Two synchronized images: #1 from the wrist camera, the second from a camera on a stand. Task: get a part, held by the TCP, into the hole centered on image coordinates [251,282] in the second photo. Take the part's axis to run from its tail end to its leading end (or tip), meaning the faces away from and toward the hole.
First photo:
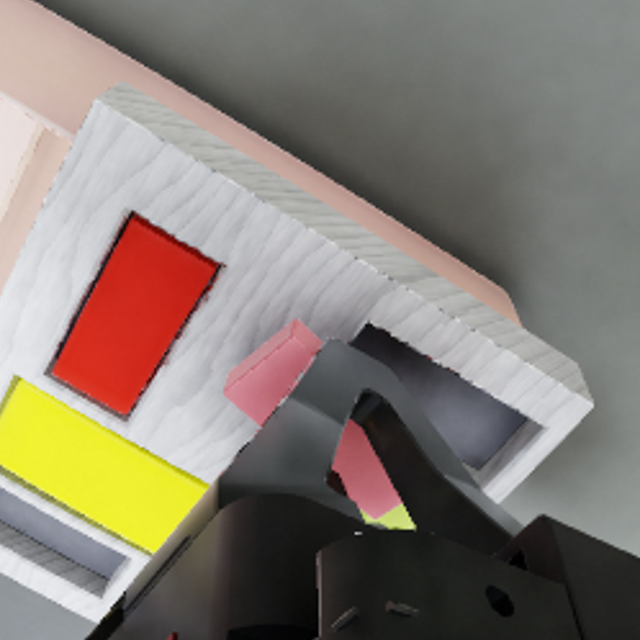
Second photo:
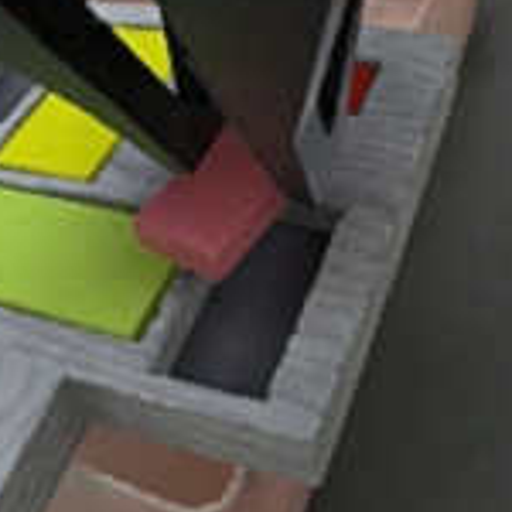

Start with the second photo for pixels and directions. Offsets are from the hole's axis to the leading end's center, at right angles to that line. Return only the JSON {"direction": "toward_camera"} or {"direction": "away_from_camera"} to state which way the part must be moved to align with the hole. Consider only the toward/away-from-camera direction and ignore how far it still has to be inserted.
{"direction": "toward_camera"}
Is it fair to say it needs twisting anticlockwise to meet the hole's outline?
Yes
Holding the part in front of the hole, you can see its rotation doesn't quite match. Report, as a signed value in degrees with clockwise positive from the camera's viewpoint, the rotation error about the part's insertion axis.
+14 degrees
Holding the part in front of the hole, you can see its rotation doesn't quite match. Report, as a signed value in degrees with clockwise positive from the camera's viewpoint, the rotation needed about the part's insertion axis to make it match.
-14 degrees
